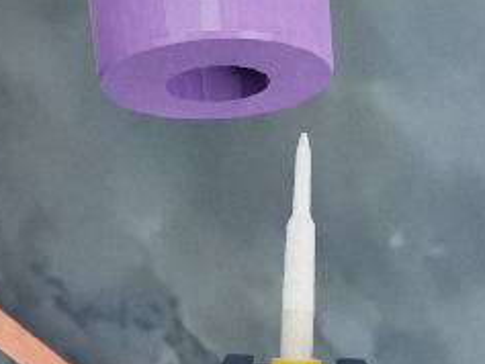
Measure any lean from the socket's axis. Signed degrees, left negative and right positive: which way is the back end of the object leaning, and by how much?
-7°
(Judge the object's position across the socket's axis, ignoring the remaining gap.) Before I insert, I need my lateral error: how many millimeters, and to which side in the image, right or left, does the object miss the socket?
9.4 mm, right
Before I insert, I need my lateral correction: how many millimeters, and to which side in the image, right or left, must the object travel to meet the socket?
9.4 mm, left
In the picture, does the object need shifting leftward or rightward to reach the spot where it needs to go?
It needs shifting leftward.
